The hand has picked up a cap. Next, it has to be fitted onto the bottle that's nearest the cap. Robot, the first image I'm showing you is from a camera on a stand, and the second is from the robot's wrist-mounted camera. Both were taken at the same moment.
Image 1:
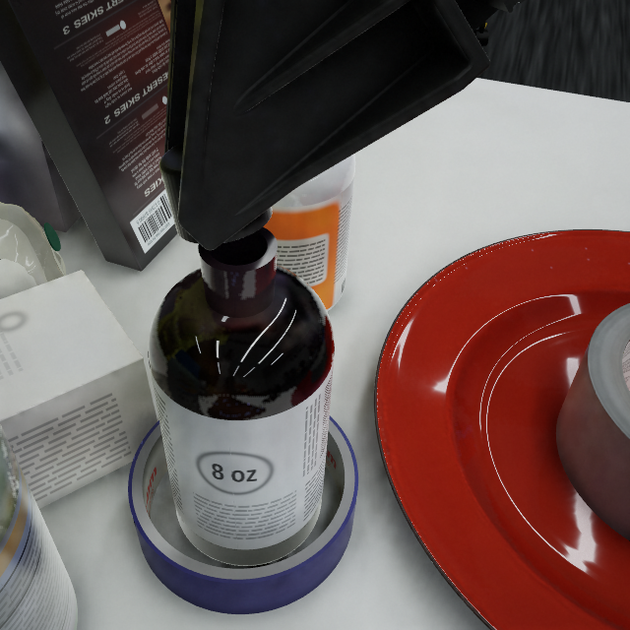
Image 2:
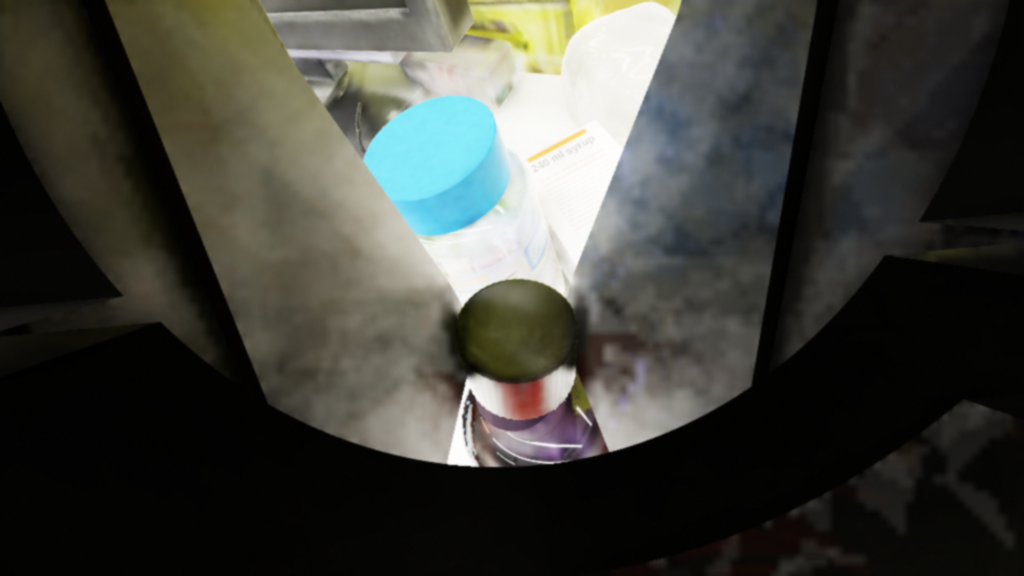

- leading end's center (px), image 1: (224, 220)
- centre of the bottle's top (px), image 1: (238, 245)
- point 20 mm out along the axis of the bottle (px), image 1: (235, 185)
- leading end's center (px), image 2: (521, 367)
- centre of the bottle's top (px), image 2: (515, 387)
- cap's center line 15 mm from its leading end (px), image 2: (517, 336)
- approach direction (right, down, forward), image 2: [0.27, 0.48, 0.84]
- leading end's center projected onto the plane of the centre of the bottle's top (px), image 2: (527, 375)
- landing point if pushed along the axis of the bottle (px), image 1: (226, 239)
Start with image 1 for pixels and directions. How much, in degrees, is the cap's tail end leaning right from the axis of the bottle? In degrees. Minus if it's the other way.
-10
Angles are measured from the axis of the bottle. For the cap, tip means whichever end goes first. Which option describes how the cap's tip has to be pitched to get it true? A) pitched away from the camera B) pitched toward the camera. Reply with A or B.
A
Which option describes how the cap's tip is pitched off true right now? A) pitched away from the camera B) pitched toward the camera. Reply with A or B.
B
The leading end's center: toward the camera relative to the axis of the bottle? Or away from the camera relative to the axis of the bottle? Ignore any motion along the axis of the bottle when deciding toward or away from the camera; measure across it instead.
away
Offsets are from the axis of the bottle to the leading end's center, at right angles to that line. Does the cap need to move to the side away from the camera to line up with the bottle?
No
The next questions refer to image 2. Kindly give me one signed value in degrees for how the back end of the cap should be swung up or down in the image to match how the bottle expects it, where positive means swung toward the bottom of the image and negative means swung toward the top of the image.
+8°
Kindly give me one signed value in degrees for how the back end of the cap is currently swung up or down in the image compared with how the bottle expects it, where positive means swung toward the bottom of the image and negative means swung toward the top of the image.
-8°
